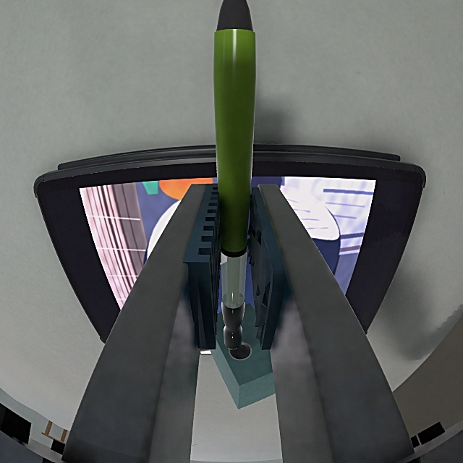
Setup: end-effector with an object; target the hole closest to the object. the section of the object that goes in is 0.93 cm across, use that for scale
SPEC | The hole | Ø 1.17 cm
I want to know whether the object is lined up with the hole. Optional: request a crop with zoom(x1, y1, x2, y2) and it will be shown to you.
zoom(190, 270, 290, 370)
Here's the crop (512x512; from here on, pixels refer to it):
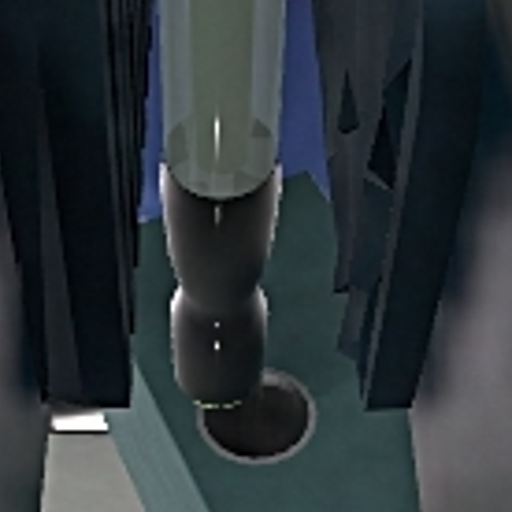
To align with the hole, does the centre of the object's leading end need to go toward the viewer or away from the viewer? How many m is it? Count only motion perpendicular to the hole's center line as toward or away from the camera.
Toward, 0.0002 m
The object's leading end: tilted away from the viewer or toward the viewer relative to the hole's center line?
Away
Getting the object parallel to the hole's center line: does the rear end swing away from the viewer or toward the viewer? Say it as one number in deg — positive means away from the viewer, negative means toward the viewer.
8
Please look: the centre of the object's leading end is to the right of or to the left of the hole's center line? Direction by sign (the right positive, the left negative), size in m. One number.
-0.0042
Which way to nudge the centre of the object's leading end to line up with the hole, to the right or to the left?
Right
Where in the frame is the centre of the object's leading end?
[218, 373]
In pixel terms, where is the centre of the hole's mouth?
[256, 414]
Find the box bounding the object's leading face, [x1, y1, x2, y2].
[174, 336, 262, 412]
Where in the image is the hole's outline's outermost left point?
[202, 413]
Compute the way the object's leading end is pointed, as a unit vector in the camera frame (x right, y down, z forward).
[0.00, 0.80, 0.60]
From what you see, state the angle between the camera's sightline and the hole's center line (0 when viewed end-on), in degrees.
32°
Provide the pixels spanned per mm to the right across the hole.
9.0
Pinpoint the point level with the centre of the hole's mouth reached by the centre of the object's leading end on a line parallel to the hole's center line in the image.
[218, 412]
